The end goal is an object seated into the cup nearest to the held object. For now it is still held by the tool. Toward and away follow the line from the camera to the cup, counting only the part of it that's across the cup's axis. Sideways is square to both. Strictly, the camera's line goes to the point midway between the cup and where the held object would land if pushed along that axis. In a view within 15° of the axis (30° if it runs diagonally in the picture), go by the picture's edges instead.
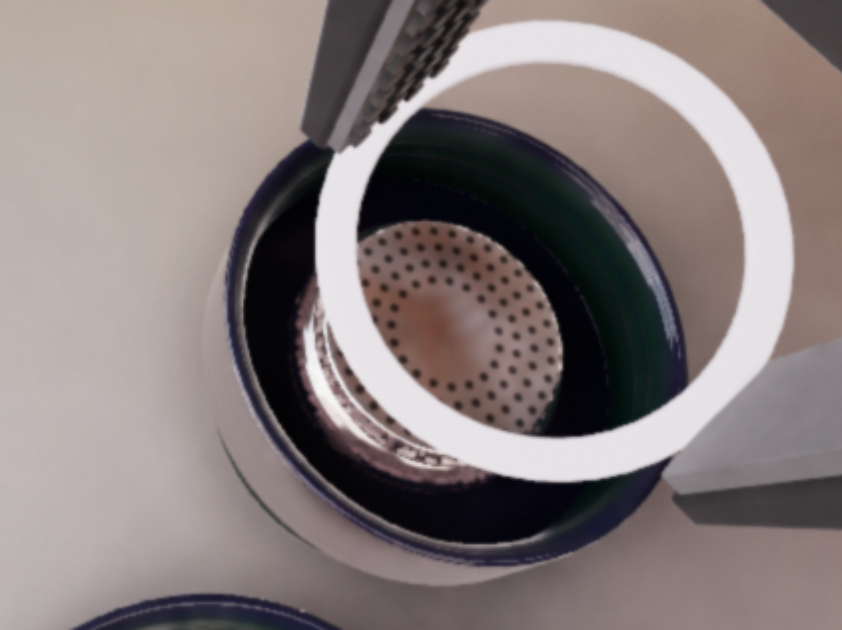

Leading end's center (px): [546, 246]
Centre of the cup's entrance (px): [464, 315]
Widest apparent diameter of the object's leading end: 475 px
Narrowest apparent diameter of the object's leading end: 452 px
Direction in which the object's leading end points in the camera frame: [0.09, 0.13, 0.99]
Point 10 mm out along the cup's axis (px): [494, 288]
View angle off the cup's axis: 31.8°
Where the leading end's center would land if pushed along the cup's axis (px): [493, 294]

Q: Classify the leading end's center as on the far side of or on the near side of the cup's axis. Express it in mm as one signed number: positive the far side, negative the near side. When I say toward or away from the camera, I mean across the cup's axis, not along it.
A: +5.9

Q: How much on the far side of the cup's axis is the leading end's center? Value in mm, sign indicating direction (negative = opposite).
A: +5.9

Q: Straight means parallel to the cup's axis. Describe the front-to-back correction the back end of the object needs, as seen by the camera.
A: Leaning away from the camera

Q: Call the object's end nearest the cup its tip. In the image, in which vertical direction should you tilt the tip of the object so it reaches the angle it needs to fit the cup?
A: Down

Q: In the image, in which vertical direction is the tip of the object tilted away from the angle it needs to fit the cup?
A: Up
